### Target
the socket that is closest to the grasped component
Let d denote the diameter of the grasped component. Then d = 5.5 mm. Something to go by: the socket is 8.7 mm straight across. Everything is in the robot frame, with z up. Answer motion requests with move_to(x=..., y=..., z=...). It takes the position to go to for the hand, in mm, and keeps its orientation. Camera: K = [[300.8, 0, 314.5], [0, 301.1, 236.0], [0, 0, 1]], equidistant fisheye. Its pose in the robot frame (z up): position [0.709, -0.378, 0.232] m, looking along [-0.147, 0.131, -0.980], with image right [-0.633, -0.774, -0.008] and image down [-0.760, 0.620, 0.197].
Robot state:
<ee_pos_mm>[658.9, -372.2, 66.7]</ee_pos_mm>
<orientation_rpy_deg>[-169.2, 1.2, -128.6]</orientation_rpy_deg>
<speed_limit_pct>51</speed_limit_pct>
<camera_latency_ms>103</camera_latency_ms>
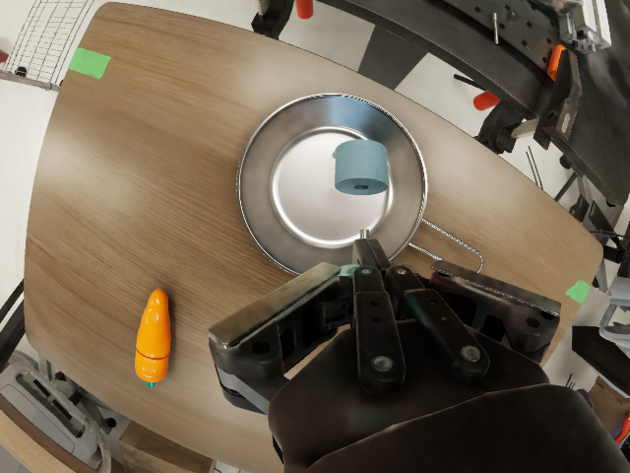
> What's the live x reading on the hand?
658.9

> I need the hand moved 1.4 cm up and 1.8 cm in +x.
move_to(x=676.9, y=-372.2, z=80.7)

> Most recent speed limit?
51%
